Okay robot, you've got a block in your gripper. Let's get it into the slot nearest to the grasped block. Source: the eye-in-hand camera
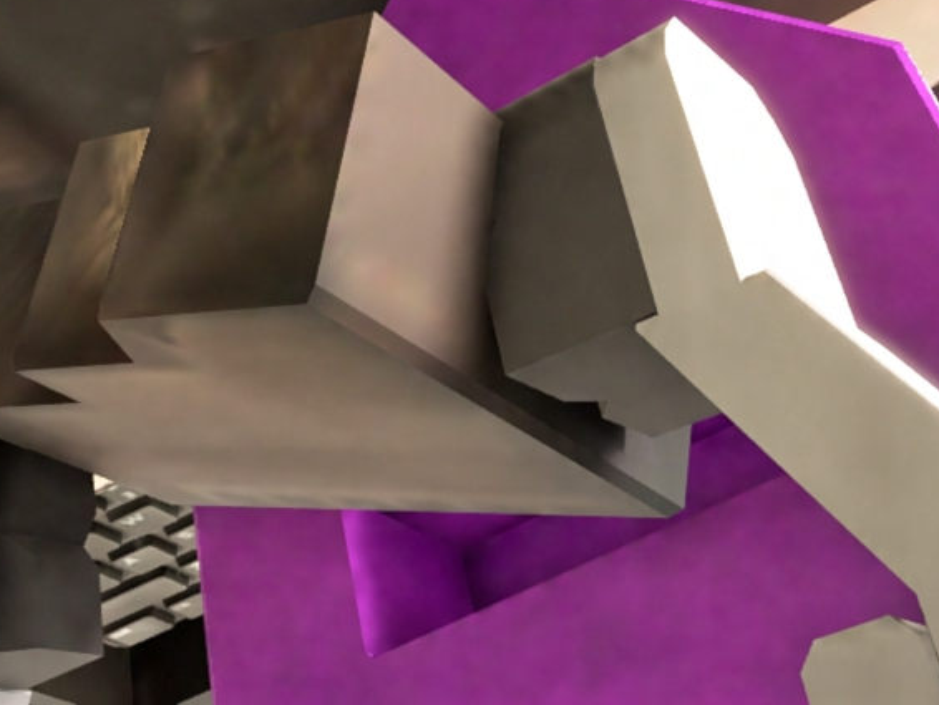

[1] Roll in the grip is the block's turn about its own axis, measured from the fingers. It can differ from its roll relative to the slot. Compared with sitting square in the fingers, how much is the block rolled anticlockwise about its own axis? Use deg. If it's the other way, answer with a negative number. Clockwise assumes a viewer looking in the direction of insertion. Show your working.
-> Across its leading end, its midline runs from (394, 513) to (430, 313)
Square in the fingers, that would run from (424, 507) to (402, 320)
So it's rolled about 20° clockwise
Answer: -20
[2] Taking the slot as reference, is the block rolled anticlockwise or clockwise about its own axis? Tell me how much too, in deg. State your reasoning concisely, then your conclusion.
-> Across its leading end, its midline runs from (394, 513) to (430, 313)
Matched to the slot, that would run from (432, 503) to (395, 324)
So it's rolled about 25° clockwise
Answer: clockwise, 25°
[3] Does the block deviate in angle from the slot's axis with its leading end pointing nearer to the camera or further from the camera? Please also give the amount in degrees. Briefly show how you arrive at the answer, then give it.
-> If it were straight, the block would be seen about 38° from end-on
It's seen about 41° from end-on
Its tail end leans 41 - 38 = 3° further from the camera, so its leading end points nearer to the camera
Answer: nearer, 3°
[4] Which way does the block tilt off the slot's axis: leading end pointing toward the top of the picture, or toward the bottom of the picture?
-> up
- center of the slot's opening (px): (575, 467)
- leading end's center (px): (413, 409)
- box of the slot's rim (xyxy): [337, 269, 863, 661]
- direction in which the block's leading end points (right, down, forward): [0.58, 0.47, 0.67]
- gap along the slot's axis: 25.7 mm
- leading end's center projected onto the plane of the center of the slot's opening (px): (563, 500)
